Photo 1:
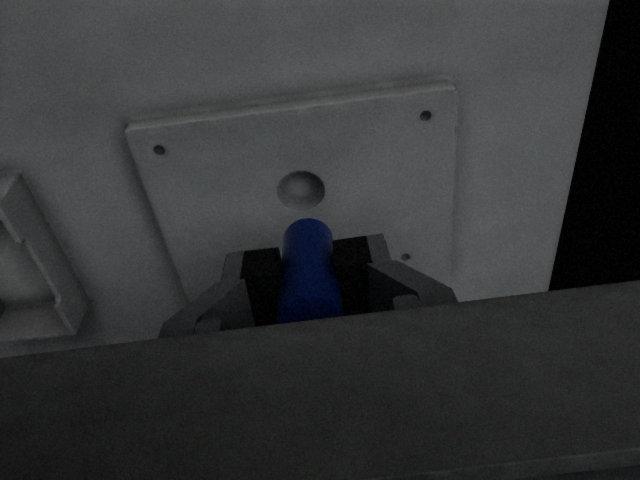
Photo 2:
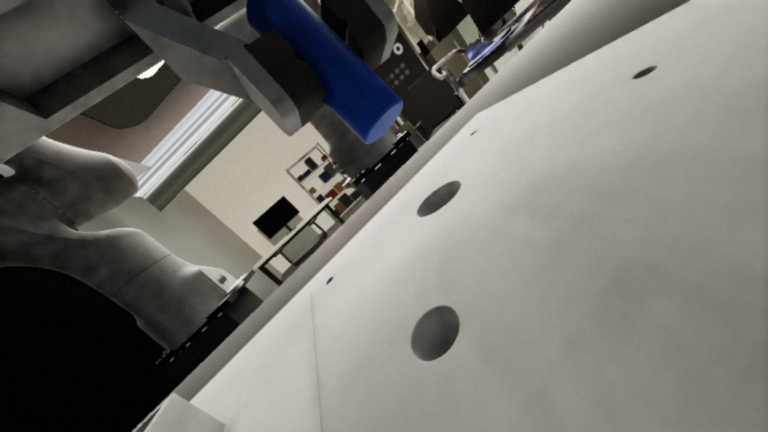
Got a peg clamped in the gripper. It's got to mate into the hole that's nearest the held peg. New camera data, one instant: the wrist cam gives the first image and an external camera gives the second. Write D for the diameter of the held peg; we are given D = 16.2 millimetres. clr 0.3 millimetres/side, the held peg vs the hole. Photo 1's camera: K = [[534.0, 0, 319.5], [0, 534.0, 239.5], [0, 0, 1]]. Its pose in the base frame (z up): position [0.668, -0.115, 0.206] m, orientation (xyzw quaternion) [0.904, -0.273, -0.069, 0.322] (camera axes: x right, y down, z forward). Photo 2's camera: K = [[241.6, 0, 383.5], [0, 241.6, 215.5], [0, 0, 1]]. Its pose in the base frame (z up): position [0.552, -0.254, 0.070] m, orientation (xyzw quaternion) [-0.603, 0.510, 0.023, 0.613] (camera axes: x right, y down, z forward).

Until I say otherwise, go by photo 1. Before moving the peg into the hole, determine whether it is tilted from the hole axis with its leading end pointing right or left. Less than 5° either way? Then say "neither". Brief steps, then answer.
Leading end at (308, 241)
30 mm back along its center line: (309, 286)
If it were straight, that would be at (311, 308)
The difference has a component of 1.3 px left
At about 3.65 px/mm, that's 1.3 / 3.65 = 0.4 mm
Its rear end leans asin(0.4 / 30) = 1° that way, so its leading end points right
Answer: neither
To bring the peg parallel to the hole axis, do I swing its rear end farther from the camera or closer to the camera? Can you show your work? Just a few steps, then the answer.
If it were straight, the peg would be seen about 39° from end-on
It's seen about 24° from end-on
Its rear end leans 39 - 24 = 15° closer to the camera, so its leading end points farther from the camera
Answer: Farther
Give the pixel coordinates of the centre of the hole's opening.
(300, 191)
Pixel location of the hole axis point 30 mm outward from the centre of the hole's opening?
(303, 243)
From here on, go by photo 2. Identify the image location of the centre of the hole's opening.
(437, 198)
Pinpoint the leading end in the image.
(384, 124)
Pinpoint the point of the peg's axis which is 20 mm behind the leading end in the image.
(337, 76)
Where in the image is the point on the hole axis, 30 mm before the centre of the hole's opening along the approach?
(377, 124)
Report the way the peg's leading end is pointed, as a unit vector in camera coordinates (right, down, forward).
[0.70, 0.71, 0.00]
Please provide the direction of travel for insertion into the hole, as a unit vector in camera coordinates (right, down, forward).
[0.65, 0.72, 0.25]
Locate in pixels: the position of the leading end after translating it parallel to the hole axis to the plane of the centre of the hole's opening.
(441, 194)
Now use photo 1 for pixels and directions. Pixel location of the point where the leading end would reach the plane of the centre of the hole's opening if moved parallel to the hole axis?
(305, 192)
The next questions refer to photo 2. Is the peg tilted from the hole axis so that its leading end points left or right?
Right
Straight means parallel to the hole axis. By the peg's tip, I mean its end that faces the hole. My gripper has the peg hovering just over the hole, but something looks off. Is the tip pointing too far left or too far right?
Too far right.
